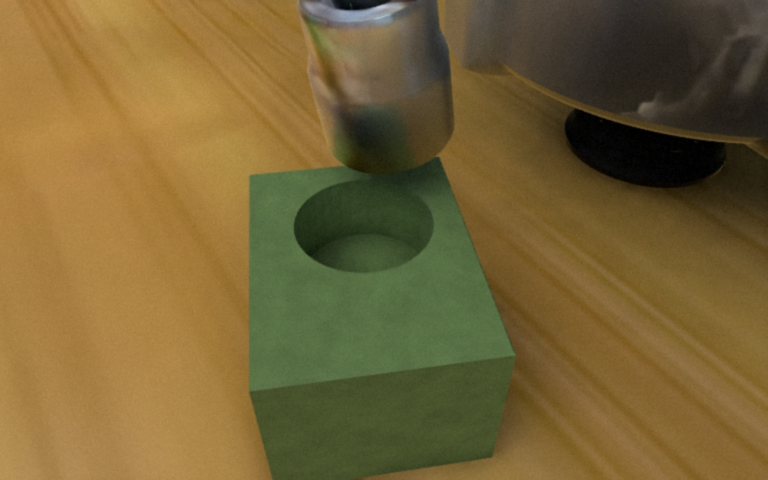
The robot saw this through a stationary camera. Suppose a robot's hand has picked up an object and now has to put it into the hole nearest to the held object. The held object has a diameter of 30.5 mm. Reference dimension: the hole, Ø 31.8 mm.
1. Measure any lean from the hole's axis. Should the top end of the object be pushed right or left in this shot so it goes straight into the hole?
Right.
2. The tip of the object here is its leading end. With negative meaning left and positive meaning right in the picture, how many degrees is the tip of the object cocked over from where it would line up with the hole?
8°
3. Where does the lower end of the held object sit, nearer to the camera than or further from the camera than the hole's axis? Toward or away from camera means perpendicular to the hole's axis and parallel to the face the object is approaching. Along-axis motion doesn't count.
Further
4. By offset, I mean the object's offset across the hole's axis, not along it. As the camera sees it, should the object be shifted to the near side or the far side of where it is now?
the near side
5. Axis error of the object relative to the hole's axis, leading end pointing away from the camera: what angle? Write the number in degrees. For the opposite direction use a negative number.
6
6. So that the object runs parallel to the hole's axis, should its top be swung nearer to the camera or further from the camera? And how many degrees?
Further, 6°
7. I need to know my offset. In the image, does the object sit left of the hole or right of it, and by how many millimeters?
Right of it, 6.4 mm
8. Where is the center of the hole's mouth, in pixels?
[363, 222]
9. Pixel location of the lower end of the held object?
[390, 131]
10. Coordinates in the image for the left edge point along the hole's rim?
[293, 223]
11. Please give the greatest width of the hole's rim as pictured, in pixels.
140 px
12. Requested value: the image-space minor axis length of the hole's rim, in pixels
92 px
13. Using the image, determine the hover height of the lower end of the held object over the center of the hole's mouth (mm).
12.1 mm
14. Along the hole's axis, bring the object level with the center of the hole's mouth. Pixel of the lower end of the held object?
[390, 172]
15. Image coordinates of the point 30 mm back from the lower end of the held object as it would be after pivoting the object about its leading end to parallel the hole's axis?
[390, 6]
